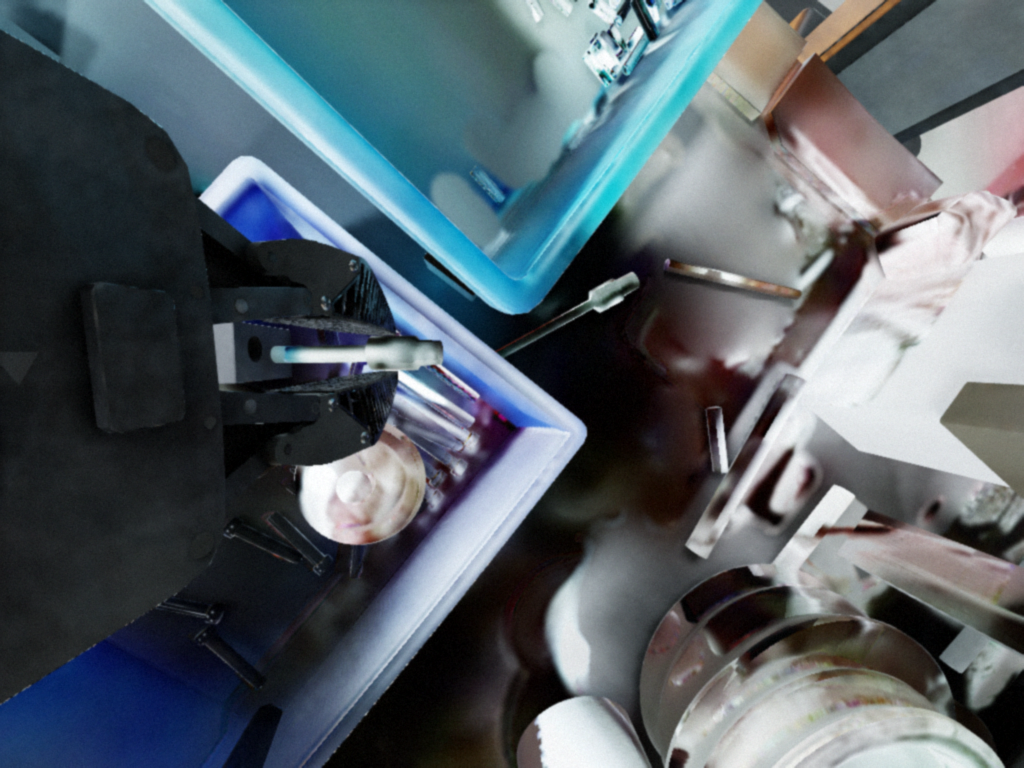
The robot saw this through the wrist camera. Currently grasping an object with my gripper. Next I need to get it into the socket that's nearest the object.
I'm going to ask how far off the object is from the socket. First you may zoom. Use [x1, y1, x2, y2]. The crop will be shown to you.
[240, 300, 370, 430]
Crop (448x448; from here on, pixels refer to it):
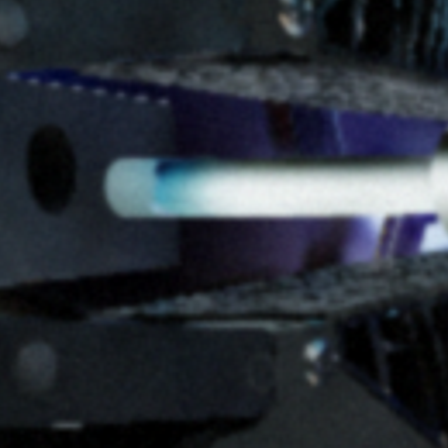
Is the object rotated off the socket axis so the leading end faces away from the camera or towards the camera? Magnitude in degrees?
Away, 11°
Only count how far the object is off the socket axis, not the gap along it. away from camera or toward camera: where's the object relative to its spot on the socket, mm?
away from camera, 10.7 mm
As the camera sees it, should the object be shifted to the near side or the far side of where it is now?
the near side
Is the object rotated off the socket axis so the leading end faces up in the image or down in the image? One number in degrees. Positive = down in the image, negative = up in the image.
1
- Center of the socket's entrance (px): (52, 169)
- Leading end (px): (125, 188)
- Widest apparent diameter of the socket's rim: 91 px
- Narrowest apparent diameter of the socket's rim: 49 px
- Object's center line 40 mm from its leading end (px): (379, 184)
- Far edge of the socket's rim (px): (76, 170)
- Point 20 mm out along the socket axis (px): (199, 170)
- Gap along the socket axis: 4.8 mm
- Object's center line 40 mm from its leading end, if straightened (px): (397, 188)
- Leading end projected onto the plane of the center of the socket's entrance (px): (91, 188)
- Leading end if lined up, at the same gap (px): (87, 169)
